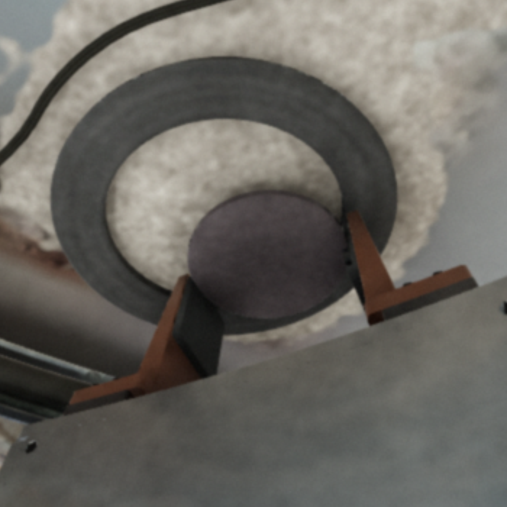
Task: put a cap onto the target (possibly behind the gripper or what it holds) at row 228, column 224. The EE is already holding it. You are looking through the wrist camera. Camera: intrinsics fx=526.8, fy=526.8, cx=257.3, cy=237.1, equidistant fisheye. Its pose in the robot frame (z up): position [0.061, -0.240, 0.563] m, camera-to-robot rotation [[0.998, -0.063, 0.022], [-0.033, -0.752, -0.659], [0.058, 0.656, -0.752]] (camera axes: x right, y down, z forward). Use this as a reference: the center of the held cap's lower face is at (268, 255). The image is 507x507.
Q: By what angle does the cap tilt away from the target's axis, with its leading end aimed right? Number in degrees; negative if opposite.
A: +2
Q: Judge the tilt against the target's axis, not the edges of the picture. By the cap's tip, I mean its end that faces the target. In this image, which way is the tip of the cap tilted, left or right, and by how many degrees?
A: Right, 2 degrees
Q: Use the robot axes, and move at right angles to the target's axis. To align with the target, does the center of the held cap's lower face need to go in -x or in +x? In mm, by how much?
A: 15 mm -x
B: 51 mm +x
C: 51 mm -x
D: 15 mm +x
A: A
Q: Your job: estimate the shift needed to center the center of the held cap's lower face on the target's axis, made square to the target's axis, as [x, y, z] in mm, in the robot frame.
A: [-15.0, 10.9, 0.0]
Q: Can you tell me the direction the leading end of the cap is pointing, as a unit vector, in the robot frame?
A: [0.03, -0.06, -1.00]
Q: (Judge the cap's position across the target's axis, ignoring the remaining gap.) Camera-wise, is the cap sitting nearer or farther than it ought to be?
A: farther
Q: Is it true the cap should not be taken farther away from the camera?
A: Yes
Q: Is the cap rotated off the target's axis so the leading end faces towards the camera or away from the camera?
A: away
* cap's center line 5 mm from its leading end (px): (268, 264)
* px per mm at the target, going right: 2.8
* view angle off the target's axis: 40°
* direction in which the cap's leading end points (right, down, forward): [-0.03, -0.61, 0.79]
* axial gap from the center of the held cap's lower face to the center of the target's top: 4 mm
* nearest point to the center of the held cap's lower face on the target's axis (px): (224, 235)
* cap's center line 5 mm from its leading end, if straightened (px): (269, 265)
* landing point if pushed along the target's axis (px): (267, 248)
